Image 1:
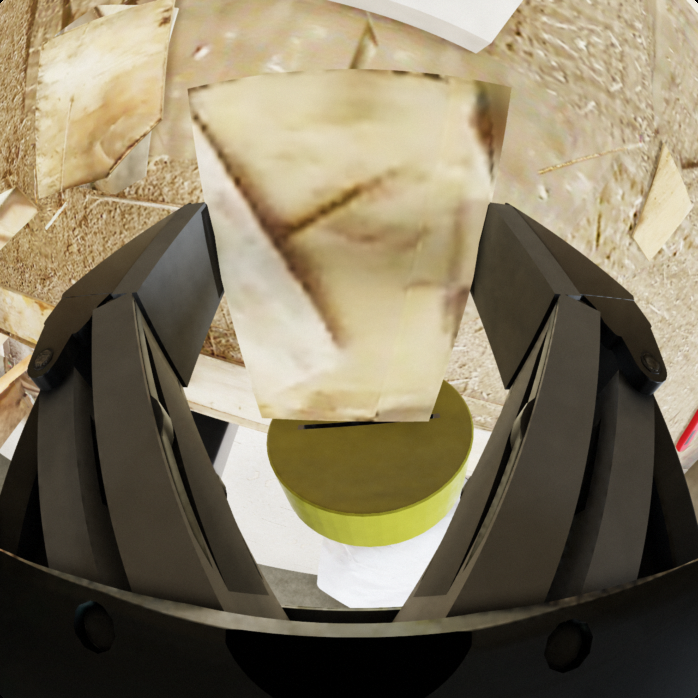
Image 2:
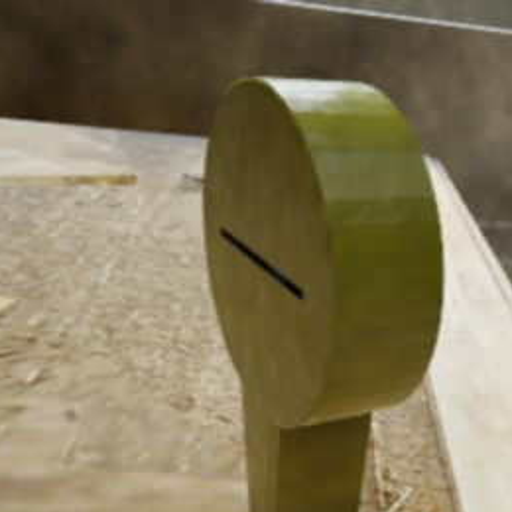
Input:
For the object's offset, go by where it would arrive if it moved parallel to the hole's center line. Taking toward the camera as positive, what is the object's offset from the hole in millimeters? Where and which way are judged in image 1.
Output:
32.0 mm
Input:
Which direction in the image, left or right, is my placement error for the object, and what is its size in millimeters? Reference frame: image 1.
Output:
Left, 9.2 mm
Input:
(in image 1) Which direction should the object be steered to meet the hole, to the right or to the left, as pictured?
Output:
It should be steered to the right.
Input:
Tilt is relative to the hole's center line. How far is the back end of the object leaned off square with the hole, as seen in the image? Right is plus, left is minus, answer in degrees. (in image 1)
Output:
8°
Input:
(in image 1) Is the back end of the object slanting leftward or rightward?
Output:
It slants rightward.
